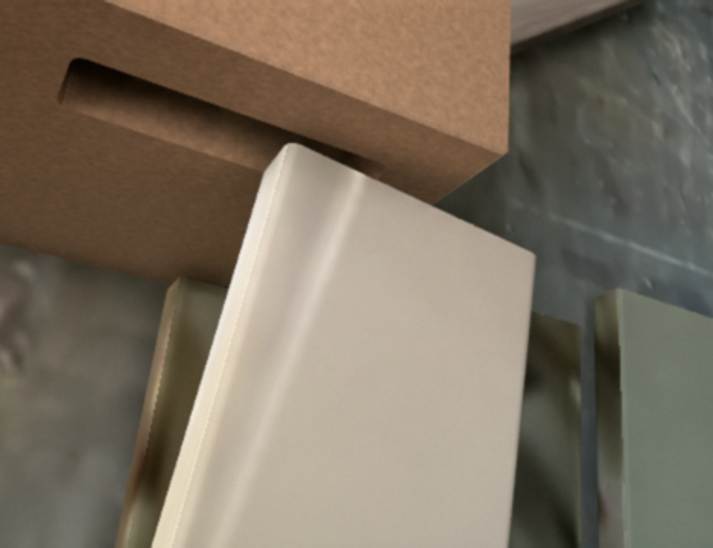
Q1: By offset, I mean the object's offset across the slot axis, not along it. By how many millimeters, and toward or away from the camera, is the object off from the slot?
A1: 9.0 mm away from the camera.
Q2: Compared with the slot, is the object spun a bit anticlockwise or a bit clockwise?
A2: anticlockwise
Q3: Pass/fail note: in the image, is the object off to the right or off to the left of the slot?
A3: Off to the right
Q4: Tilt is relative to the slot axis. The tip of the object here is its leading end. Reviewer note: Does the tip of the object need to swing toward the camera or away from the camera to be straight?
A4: The tip needs to swing 6° toward the camera.
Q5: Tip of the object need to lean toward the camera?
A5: Yes
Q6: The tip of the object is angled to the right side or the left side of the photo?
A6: It is angled to the right side.
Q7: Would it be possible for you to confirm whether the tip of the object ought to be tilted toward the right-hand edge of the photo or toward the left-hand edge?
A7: It ought to be tilted toward the left-hand edge.
